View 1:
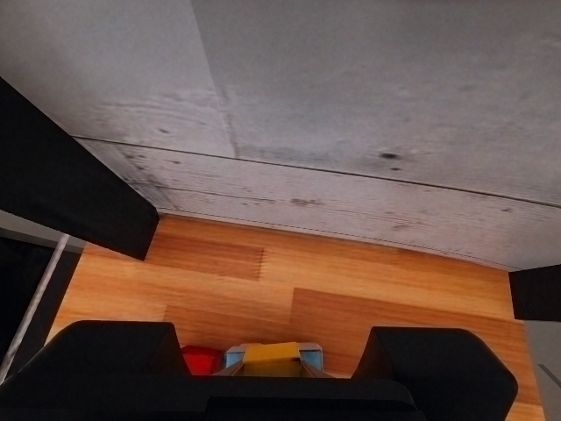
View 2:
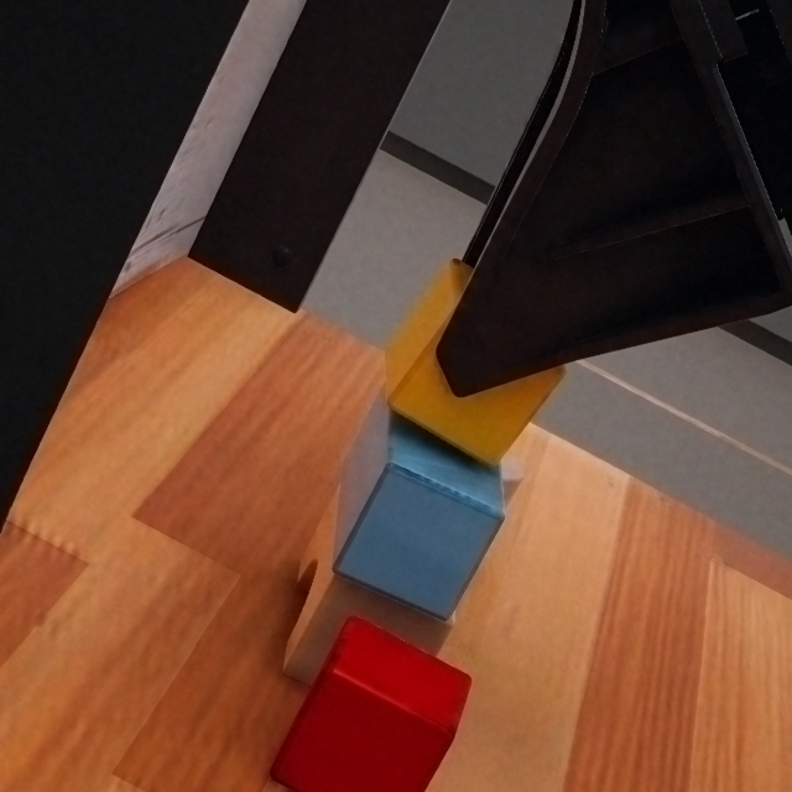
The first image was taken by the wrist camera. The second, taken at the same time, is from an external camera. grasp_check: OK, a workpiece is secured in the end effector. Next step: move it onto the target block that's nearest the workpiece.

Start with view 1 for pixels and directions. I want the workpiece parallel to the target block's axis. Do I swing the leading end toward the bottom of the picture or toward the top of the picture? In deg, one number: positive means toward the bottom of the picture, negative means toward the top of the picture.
+8.2

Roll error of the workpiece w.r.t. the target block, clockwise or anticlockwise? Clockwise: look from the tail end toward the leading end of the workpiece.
anticlockwise

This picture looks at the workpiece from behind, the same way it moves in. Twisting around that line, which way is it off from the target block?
Counterclockwise.

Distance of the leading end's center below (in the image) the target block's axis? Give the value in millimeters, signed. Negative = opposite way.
-4.8

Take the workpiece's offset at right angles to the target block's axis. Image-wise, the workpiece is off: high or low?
High
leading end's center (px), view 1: (274, 370)
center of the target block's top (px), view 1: (273, 377)
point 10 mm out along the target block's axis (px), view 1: (273, 382)
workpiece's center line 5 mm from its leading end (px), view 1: (274, 373)
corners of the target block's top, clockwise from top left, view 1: (224, 352), (321, 349), (325, 404), (222, 408)
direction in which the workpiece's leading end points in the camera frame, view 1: [0.00, 0.20, 0.98]
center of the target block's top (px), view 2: (447, 436)
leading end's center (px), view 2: (436, 411)
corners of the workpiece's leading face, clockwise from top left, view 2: (381, 353), (485, 415), (493, 472), (384, 406)
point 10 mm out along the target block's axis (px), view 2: (466, 400)
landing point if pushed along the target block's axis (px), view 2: (427, 427)
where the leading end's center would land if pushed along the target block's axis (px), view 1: (274, 368)
